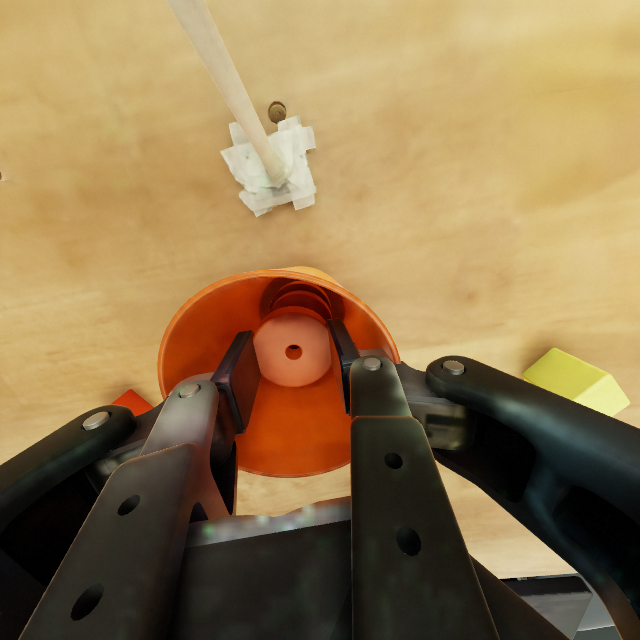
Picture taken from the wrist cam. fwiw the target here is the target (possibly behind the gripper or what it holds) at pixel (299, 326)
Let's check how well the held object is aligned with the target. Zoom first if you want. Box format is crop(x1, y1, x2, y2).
crop(250, 260, 380, 390)
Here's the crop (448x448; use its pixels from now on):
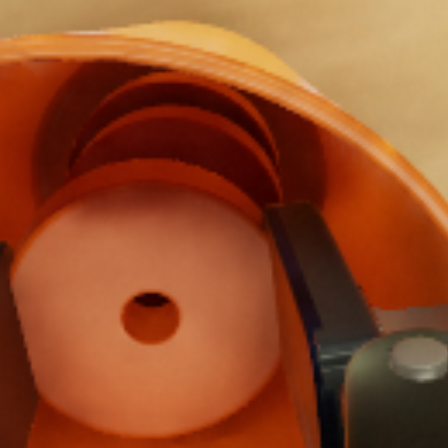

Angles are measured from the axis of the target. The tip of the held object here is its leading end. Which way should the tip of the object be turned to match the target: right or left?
Right

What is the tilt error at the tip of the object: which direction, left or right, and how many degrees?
Left, 6°

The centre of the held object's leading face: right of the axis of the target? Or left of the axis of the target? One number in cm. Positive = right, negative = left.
-0.07

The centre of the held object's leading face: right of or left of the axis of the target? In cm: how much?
left, 0.07 cm

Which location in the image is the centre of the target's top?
(170, 229)

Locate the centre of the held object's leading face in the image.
(151, 284)

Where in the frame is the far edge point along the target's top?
(145, 328)

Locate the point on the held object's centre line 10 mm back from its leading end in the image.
(150, 320)

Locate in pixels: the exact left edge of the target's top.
(57, 201)

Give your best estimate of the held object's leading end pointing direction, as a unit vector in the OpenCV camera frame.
[-0.09, -0.36, 0.93]

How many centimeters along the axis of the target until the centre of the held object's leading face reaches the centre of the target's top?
2.04 cm

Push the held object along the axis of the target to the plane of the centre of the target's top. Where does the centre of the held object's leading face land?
(166, 229)

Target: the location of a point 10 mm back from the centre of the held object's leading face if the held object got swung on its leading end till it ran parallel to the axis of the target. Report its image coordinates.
(142, 318)
